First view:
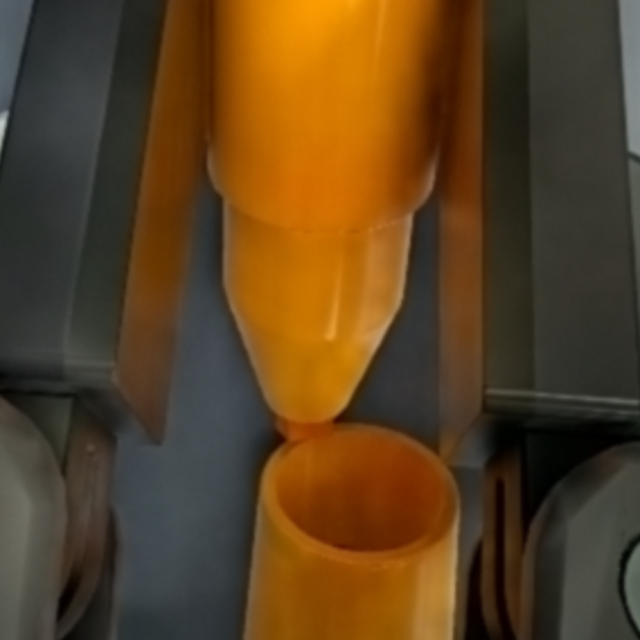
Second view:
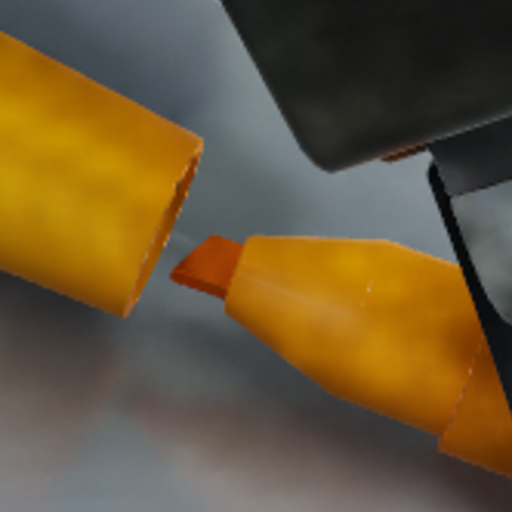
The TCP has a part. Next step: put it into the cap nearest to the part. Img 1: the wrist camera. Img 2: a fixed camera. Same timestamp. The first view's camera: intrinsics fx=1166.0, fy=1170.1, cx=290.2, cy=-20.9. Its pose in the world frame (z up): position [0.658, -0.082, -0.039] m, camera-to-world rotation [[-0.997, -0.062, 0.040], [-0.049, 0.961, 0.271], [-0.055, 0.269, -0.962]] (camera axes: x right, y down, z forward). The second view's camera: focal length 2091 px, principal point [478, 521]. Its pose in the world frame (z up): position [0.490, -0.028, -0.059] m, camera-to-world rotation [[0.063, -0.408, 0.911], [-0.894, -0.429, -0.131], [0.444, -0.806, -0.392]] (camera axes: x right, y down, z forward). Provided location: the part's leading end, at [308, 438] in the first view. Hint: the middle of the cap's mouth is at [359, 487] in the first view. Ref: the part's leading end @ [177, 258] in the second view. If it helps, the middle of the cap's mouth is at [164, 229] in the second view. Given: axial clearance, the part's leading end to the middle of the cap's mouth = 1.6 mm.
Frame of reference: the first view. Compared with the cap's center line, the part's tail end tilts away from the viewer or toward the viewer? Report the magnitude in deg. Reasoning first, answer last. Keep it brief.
If it were straight, the part would be seen about 51° from end-on
It's seen about 46° from end-on
Its tail end leans 51 - 46 = 5° toward the viewer, so its leading end points away from the viewer
Answer: toward, 5°

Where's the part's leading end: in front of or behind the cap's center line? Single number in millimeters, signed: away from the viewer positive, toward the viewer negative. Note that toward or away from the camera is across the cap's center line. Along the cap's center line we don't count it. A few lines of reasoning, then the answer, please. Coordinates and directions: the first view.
The first view: leading end at [308, 438], cap at [359, 487]
The second view: leading end at [177, 258], cap at [164, 229]
Let g be the gap along the axis, d the offset away from the first view's camera, and s the offset to the right in the first view
s ≈ -4.4 mm
In the first view it looks 3.2 mm out along the axis: 0.76 g + 0.65 d + 0.02 s = 3.2
In the second view it looks 1.7 mm across the axis (down is positive): 0.95 d + 0.31 s = 1.7
Solving: g = 1.6 mm, d = 3.2 mm
Answer: 3.2

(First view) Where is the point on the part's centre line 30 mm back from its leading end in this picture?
[329, 120]

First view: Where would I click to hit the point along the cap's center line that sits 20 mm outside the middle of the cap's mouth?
[376, 267]

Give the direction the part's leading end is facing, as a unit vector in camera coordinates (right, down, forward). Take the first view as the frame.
[-0.05, 0.92, 0.38]

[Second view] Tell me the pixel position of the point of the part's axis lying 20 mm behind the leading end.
[401, 339]

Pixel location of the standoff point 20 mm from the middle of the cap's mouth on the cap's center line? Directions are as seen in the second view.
[387, 332]

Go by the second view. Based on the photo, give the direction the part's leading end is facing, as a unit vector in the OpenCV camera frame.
[-0.94, -0.33, -0.08]

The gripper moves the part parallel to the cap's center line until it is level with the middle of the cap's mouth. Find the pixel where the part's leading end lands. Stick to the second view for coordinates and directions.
[160, 250]

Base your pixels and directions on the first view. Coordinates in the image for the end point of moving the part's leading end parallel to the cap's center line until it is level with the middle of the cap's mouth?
[307, 454]

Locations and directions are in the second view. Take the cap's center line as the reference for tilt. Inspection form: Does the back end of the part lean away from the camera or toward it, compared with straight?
The back end leans 2° toward the camera.

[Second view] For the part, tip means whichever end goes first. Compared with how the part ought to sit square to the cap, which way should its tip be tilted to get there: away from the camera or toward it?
Toward it

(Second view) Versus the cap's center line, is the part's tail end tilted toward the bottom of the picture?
no

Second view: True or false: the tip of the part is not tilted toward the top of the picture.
True
